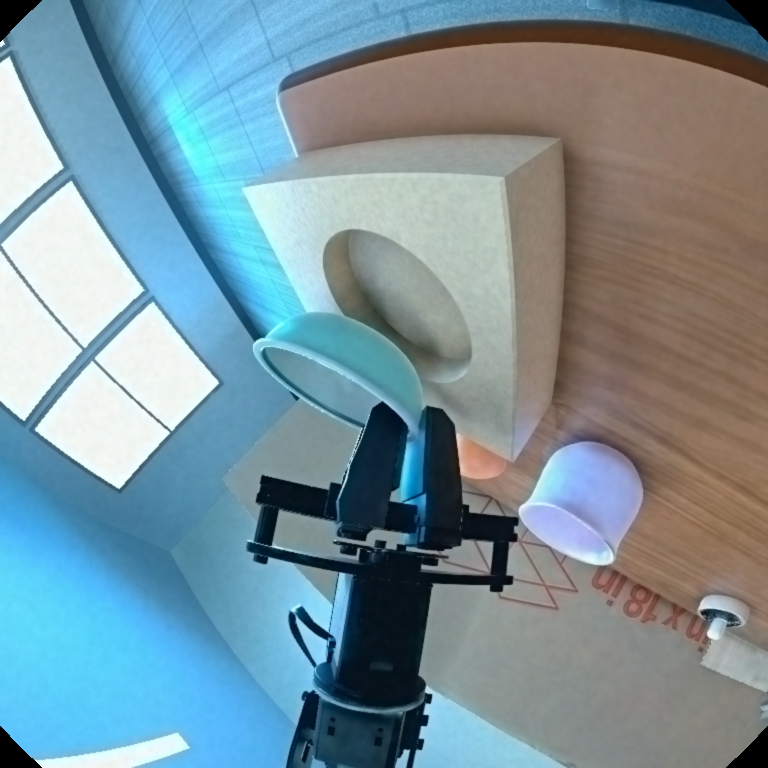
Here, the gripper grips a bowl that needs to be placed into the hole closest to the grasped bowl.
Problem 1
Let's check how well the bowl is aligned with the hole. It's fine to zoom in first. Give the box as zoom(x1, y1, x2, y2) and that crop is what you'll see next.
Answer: zoom(260, 120, 600, 460)
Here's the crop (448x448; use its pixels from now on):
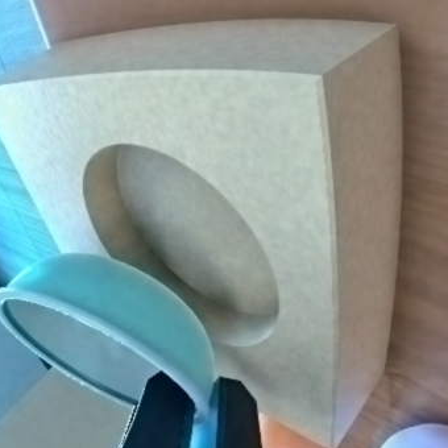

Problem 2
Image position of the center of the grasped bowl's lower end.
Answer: [133, 299]

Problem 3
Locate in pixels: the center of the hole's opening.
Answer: [171, 254]

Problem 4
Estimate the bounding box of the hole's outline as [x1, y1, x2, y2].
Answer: [82, 144, 278, 346]

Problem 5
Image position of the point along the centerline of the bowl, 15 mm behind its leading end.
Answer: [109, 340]

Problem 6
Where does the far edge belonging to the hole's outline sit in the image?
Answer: [136, 288]

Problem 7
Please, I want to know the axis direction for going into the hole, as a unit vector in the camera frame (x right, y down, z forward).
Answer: [0.64, -0.68, 0.34]

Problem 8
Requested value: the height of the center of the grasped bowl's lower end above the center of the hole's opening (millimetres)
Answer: 8.6 mm

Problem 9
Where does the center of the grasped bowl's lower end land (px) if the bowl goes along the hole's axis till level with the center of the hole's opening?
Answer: [151, 281]

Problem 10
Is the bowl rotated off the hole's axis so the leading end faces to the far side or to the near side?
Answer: far side

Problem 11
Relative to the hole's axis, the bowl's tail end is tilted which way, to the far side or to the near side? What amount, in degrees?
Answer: near side, 2°

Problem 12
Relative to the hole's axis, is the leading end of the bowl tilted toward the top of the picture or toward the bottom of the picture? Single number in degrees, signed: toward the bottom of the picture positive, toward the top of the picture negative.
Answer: -15

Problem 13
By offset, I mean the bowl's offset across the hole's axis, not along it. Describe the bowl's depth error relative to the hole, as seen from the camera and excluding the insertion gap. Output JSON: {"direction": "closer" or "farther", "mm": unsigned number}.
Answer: {"direction": "farther", "mm": 21.4}

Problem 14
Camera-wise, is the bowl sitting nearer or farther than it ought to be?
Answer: farther
